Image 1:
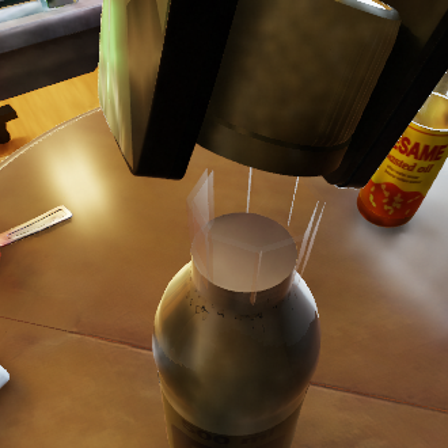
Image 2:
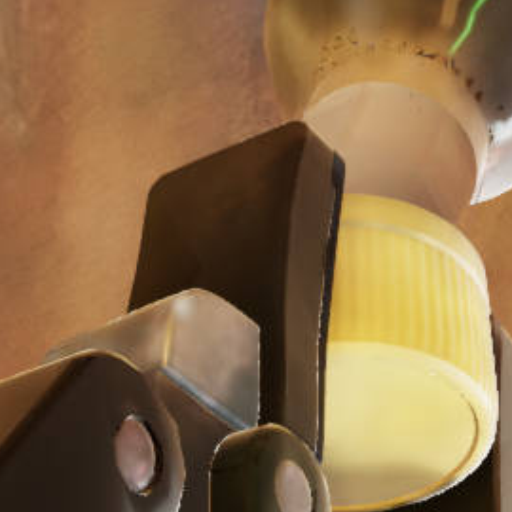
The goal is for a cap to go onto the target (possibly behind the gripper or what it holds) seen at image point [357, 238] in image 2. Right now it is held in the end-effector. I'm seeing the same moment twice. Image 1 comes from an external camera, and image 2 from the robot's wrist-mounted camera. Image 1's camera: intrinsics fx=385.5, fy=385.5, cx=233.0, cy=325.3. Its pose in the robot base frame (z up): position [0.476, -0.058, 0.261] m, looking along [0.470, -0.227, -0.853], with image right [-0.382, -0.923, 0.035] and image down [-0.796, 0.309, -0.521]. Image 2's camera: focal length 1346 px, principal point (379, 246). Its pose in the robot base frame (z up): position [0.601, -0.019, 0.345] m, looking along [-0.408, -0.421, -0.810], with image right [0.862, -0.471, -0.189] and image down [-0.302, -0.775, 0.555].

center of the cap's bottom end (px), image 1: (250, 123)
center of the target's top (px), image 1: (256, 199)
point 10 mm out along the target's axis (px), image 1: (261, 155)
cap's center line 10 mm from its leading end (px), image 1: (271, 56)
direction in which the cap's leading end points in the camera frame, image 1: [-0.28, 0.65, 0.70]
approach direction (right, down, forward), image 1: [-0.04, 0.52, 0.85]
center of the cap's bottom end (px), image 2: (339, 294)
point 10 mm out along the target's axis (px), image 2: (340, 285)
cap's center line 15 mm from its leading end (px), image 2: (341, 401)
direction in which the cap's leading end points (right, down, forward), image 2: [-0.03, -0.73, 0.68]
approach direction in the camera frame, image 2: [0.19, -0.55, 0.81]
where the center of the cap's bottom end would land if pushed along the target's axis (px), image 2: (365, 224)
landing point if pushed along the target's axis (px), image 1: (245, 195)
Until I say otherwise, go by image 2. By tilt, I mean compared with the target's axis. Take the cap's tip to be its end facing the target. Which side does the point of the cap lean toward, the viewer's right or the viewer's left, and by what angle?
The viewer's left, 15.7°
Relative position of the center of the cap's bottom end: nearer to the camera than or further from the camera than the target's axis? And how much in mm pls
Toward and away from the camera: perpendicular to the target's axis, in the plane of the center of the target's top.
3 mm nearer
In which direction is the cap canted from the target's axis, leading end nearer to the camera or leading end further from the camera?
nearer
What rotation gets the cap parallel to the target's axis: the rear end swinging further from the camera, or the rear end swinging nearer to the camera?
nearer
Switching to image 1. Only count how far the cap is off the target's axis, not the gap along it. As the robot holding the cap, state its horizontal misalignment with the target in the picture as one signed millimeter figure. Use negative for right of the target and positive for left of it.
+2 mm
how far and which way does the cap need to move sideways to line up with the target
2 mm right
